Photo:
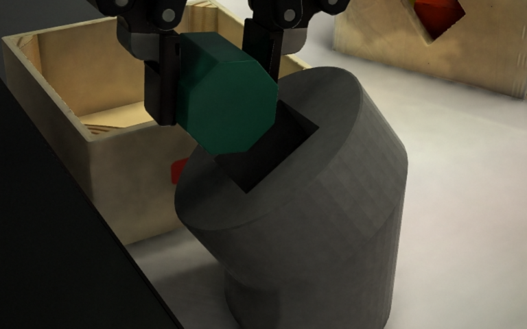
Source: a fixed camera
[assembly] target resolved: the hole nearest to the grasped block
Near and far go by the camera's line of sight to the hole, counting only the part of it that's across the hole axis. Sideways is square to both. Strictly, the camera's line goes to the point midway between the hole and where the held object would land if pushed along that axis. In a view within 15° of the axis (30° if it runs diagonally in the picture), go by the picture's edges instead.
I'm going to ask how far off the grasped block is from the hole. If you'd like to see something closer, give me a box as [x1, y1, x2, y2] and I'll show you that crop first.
[120, 0, 360, 240]
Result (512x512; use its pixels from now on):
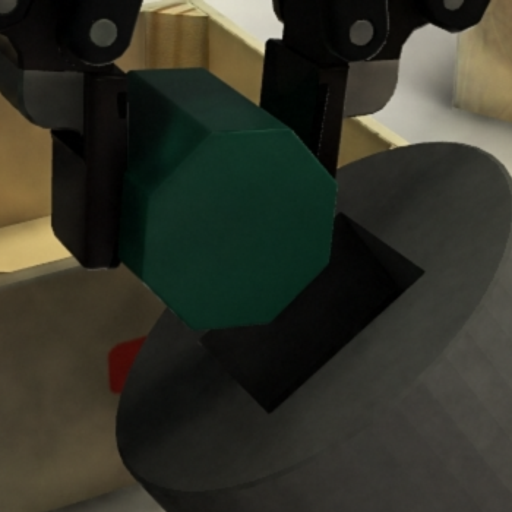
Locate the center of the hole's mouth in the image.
[306, 307]
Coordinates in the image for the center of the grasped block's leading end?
[256, 255]
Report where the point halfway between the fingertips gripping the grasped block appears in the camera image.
[189, 251]
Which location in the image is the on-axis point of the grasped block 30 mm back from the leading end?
[161, 154]
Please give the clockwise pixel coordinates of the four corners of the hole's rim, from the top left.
[195, 340], [340, 211], [428, 271], [269, 414]
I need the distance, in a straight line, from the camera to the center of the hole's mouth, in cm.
36.9 cm
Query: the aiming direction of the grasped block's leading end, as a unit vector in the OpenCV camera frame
[0.56, 0.59, 0.59]
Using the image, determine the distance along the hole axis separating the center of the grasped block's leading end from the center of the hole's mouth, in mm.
13.3 mm
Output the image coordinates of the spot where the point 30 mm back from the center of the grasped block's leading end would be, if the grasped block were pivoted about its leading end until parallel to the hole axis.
[162, 142]
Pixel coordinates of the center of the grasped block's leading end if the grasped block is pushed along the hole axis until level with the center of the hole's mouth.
[295, 303]
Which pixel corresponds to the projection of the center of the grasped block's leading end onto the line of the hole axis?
[267, 259]
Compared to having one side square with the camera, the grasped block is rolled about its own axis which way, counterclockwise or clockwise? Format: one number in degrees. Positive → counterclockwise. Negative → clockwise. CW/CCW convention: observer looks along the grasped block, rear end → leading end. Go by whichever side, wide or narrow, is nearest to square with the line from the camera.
4
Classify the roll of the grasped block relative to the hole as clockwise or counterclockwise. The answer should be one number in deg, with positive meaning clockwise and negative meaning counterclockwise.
-1
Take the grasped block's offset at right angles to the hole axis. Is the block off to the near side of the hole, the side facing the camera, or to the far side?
far
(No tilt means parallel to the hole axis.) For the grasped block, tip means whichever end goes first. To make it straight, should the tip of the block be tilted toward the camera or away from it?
The tip should be tilted 7° toward the camera.
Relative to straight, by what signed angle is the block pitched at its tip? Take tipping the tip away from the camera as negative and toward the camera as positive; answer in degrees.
-7°
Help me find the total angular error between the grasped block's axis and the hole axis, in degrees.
7°
